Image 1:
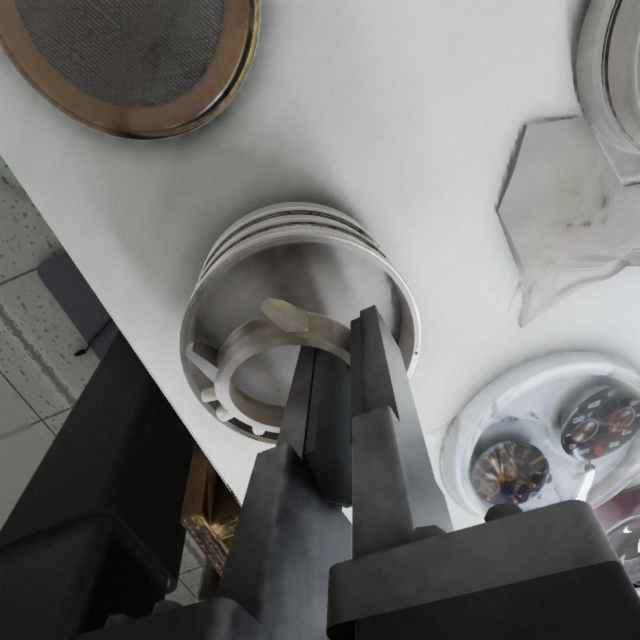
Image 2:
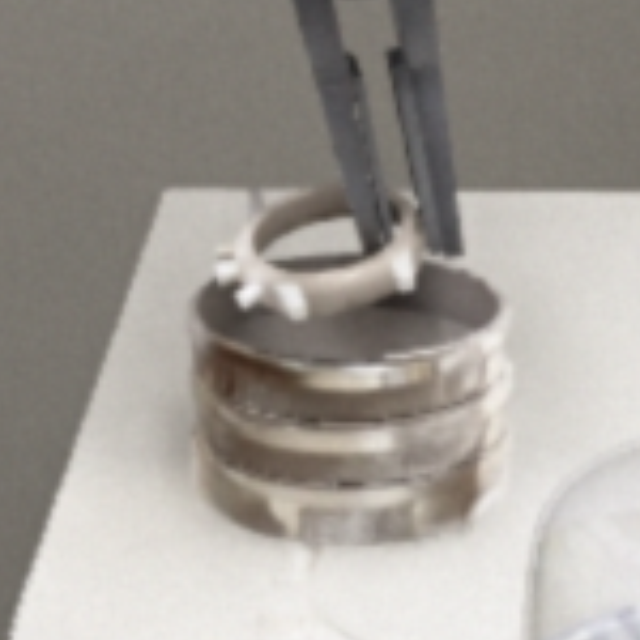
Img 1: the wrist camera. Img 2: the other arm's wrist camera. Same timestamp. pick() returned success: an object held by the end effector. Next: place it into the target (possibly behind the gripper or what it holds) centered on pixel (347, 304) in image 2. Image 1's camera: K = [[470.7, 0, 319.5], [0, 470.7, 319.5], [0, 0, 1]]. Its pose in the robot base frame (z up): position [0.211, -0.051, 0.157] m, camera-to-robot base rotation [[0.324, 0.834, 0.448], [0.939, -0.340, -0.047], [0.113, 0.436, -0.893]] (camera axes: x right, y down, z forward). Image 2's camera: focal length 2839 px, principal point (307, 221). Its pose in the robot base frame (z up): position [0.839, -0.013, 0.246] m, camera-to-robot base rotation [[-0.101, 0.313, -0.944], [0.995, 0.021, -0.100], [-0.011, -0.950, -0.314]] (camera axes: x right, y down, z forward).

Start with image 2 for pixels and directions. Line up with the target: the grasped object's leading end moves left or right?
right

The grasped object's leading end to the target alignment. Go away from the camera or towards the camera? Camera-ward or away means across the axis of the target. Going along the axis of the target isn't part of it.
towards

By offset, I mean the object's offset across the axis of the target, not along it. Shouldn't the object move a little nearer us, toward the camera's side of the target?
Yes

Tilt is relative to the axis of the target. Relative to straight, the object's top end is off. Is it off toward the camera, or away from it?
toward

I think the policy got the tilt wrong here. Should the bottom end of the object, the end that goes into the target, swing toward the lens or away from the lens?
toward

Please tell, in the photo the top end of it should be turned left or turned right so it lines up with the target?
right

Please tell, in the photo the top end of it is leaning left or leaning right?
left
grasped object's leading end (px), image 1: (292, 364)
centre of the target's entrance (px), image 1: (303, 351)
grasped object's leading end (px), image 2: (333, 265)
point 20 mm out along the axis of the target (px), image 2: (347, 214)
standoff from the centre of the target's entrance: 7.9 mm
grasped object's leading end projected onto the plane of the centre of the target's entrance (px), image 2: (334, 300)
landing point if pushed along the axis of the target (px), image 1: (291, 349)
